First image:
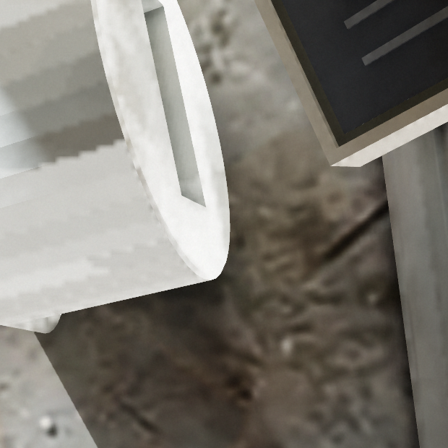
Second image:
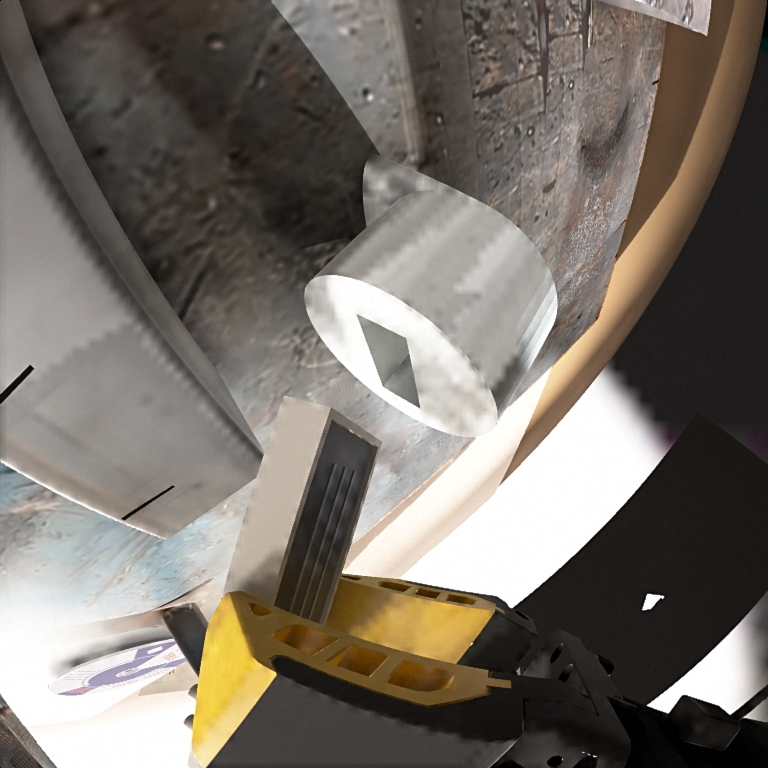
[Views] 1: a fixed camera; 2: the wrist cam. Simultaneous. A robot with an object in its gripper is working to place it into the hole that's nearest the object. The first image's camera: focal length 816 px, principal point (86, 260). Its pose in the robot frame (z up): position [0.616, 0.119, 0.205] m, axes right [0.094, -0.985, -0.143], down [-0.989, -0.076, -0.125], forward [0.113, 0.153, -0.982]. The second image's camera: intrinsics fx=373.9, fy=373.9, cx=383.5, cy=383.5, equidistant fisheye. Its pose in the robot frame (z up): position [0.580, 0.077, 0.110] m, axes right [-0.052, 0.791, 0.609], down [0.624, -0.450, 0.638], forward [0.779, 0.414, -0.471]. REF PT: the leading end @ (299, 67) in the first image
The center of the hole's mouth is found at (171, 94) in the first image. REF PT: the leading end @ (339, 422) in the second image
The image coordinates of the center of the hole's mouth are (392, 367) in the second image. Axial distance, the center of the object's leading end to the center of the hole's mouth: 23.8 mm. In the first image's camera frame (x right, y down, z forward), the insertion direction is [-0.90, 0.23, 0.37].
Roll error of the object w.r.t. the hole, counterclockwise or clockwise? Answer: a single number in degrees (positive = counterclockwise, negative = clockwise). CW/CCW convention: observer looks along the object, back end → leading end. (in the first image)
3
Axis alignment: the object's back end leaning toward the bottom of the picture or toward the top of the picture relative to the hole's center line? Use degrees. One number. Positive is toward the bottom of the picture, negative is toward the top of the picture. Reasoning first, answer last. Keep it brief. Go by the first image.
Leading end at (299, 67)
20 mm back along its center line: (402, 3)
If it were straight, that would be at (415, 31)
The difference has a component of 30.6 px toward the top of the picture
At about 6.0 px/mm, that's 30.6 / 6.0 = 5.1 mm
Its back end leans asin(5.1 / 20) = 15° that way, so its leading end points toward the bottom of the picture
So: -15
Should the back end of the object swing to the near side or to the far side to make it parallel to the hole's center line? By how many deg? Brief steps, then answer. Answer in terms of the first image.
If it were straight, the object would be seen about 86° from end-on
It's seen about 72° from end-on
Its back end leans 86 - 72 = 14° to the near side, so its leading end points to the far side
So: 14° to the far side
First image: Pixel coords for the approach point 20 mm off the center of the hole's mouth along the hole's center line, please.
(275, 61)
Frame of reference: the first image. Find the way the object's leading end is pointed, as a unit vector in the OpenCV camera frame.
[-0.70, 0.39, 0.60]
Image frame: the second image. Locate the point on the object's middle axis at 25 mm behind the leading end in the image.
(313, 504)
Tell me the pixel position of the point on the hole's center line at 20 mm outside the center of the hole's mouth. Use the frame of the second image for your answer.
(352, 417)
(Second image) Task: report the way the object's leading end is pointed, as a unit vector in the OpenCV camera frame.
[0.29, -0.92, 0.26]
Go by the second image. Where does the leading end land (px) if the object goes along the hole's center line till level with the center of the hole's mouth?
(387, 361)
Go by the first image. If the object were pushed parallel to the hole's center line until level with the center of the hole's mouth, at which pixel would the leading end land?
(176, 106)
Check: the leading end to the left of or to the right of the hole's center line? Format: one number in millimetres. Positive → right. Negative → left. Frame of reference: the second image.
-2.1
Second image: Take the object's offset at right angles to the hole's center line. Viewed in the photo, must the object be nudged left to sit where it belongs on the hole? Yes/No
No
